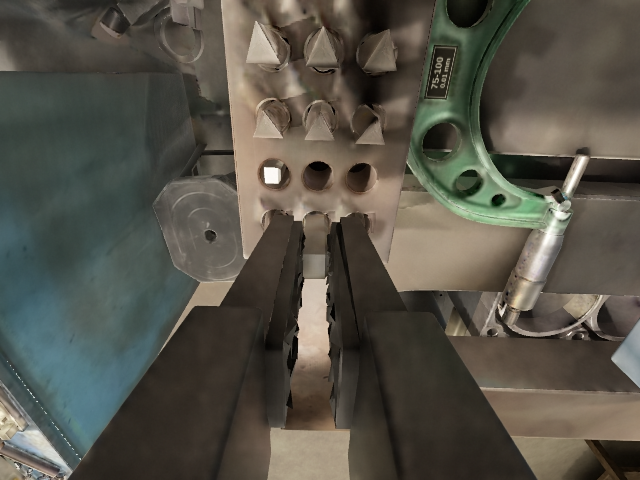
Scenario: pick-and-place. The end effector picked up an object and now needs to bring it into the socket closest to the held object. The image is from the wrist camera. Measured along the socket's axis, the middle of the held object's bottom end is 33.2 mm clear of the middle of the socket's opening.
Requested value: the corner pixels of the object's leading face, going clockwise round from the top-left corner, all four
(306, 213), (327, 213), (326, 232), (306, 232)

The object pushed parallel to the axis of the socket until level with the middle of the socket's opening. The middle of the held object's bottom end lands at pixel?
(318, 186)

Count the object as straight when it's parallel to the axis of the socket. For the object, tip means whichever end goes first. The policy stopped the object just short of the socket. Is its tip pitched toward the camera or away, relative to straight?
Its tip is pitched away from the camera.

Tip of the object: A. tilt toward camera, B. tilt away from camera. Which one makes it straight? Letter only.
A

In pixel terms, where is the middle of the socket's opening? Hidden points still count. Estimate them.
(318, 176)

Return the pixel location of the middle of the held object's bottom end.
(316, 223)

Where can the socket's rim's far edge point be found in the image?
(317, 191)

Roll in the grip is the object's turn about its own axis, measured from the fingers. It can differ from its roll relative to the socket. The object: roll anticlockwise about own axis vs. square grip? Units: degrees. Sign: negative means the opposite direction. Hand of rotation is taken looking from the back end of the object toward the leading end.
1

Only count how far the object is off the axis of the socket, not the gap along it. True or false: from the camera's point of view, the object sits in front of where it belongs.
False

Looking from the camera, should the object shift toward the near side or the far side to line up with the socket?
Near side

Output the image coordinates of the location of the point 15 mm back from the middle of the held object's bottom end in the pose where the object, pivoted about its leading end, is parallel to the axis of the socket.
(315, 248)

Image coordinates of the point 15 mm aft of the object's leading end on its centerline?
(316, 244)
